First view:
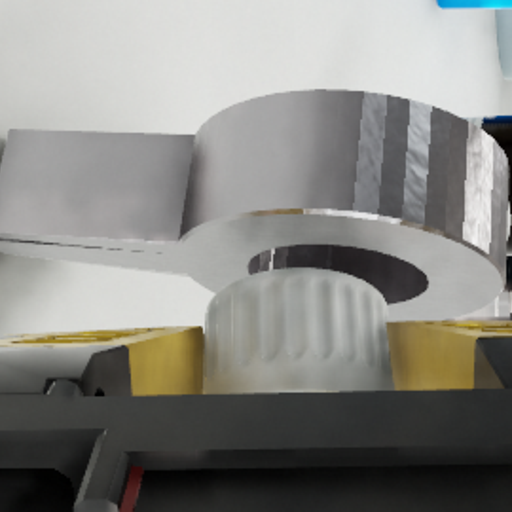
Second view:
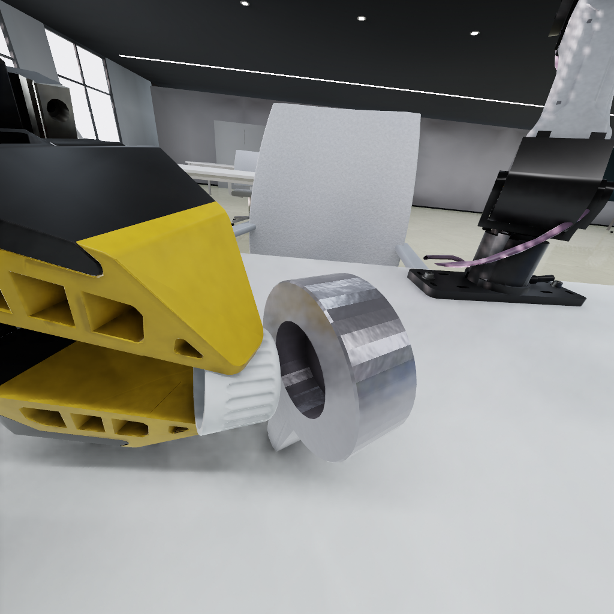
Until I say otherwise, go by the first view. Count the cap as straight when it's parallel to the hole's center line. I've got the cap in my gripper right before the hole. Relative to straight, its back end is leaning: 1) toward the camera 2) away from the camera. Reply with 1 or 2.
1
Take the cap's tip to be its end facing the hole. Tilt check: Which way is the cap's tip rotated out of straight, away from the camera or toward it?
The tip is rotated 8.9° away from the camera.
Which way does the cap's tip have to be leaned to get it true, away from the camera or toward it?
Toward
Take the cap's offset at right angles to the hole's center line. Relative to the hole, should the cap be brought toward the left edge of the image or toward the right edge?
It should be brought toward the right edge.
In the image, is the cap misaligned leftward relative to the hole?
Yes
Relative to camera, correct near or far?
Far
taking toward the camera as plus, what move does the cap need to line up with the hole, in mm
-5.5 mm
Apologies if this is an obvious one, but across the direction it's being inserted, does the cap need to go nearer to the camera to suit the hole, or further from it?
further
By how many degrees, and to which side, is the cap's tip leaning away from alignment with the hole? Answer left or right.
7.5 degrees, left
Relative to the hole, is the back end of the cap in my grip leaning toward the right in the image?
Yes
